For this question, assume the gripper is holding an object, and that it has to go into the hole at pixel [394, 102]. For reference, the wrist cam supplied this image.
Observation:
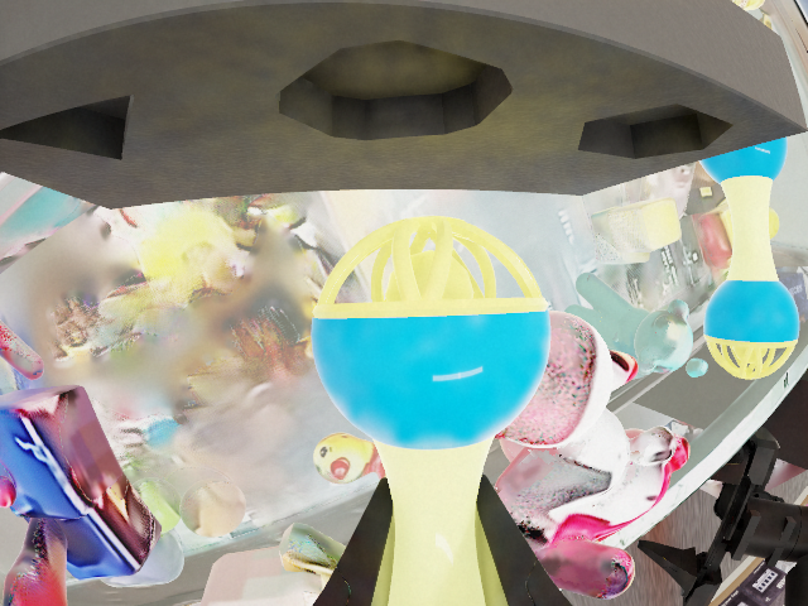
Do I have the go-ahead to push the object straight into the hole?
Not yet. Tilt the object's back end 4° farther from the camera, pivoting on its leading end. Move the object 6 mm left and 27 mm closer to the camera. Then push it straight in.
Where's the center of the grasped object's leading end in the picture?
(426, 218)
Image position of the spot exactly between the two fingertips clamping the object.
(427, 484)
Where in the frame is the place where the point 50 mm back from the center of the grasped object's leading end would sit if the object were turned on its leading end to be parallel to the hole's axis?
(434, 398)
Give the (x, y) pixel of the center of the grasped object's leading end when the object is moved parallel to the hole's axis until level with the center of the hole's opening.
(422, 140)
